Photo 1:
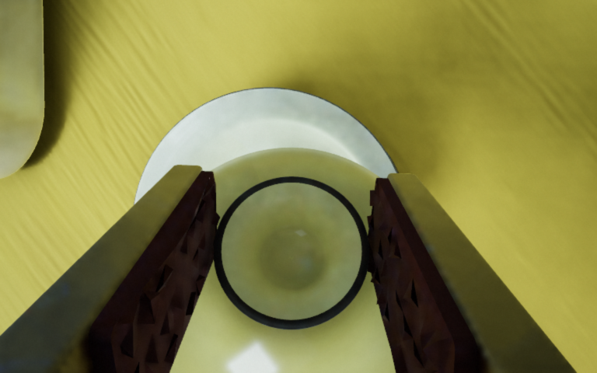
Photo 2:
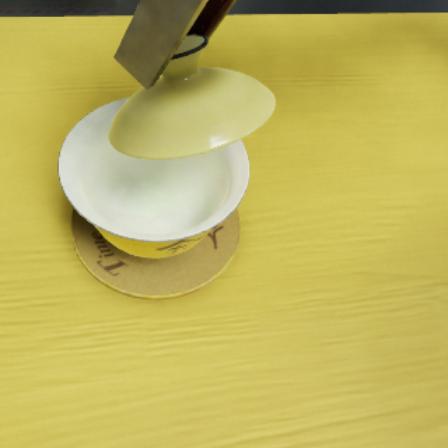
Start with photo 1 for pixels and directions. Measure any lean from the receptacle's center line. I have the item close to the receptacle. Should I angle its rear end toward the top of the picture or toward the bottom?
Bottom

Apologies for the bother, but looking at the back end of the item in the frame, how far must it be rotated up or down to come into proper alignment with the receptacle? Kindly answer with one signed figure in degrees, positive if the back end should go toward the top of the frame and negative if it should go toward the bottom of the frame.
-24°

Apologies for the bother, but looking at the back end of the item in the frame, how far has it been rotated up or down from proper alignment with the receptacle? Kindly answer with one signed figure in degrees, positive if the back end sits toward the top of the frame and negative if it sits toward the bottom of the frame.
+24°

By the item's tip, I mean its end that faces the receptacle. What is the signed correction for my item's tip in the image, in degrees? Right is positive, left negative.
8°

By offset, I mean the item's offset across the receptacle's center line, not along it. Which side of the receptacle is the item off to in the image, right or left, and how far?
Right, 12 mm

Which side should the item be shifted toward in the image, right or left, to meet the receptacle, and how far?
Left, 12 mm

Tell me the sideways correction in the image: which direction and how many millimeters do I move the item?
Left, 12 mm

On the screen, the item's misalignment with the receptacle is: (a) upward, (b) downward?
(b) downward

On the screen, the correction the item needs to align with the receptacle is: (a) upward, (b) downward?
(a) upward
